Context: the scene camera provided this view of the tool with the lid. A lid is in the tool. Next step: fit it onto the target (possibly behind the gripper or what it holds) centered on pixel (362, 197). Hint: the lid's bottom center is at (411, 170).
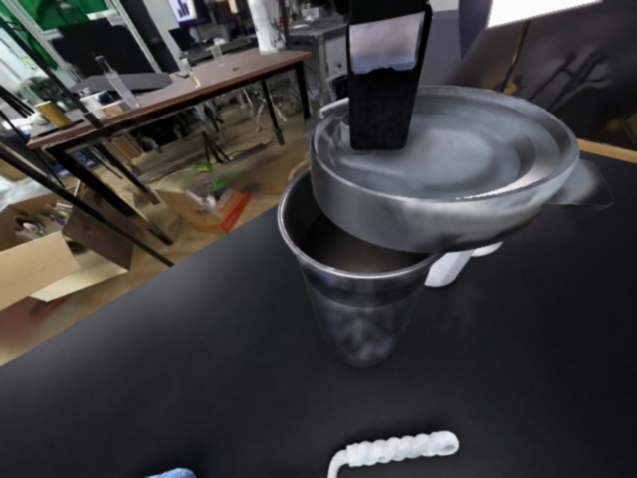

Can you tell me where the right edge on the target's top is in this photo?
(466, 205)
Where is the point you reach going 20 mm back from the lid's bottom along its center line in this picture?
(422, 126)
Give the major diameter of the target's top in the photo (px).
189 px
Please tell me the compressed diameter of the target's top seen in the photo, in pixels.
126 px
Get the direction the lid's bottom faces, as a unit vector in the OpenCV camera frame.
[0.14, 0.60, 0.79]
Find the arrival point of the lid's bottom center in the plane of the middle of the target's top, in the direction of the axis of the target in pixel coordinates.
(409, 178)
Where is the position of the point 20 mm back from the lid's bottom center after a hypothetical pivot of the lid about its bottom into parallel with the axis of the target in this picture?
(422, 125)
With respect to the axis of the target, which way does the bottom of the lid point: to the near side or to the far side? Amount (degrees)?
far side, 1°
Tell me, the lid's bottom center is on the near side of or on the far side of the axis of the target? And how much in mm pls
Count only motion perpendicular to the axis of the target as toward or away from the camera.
far side, 16 mm
